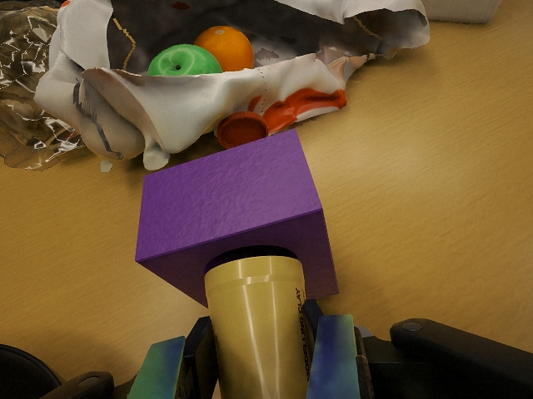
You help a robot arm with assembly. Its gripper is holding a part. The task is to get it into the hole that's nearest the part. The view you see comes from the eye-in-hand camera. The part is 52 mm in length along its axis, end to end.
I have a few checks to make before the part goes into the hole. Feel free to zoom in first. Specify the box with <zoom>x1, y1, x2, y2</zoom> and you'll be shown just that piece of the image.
<zoom>100, 119, 380, 399</zoom>
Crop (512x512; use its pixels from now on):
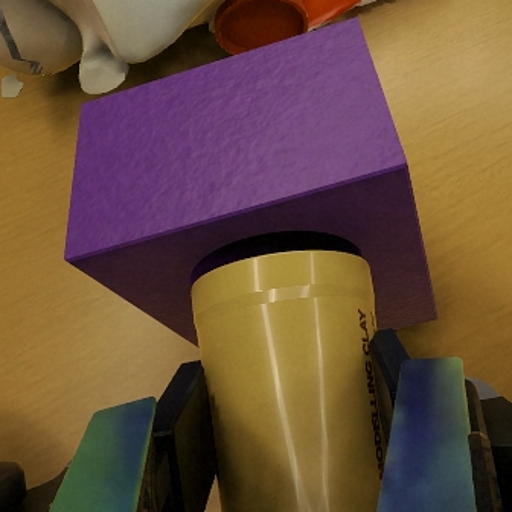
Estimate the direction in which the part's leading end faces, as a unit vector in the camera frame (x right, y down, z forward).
[-0.15, -0.86, 0.48]
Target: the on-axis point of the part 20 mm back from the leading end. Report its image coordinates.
[292, 363]
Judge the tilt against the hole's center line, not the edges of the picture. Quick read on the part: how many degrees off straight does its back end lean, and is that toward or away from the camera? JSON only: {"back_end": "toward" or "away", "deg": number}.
{"back_end": "away", "deg": 8}
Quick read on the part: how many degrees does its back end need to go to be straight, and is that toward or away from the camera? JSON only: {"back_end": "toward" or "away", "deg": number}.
{"back_end": "toward", "deg": 8}
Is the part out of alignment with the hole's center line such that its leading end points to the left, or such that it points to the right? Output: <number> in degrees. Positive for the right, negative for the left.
1
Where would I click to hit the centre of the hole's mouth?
[278, 275]
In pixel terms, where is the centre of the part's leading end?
[282, 281]
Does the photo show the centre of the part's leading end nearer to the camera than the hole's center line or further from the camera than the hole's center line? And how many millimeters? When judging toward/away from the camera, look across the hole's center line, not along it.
11.3 mm nearer
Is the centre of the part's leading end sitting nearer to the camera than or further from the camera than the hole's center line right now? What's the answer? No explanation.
nearer
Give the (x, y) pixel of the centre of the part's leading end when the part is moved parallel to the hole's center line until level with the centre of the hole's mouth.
[278, 256]
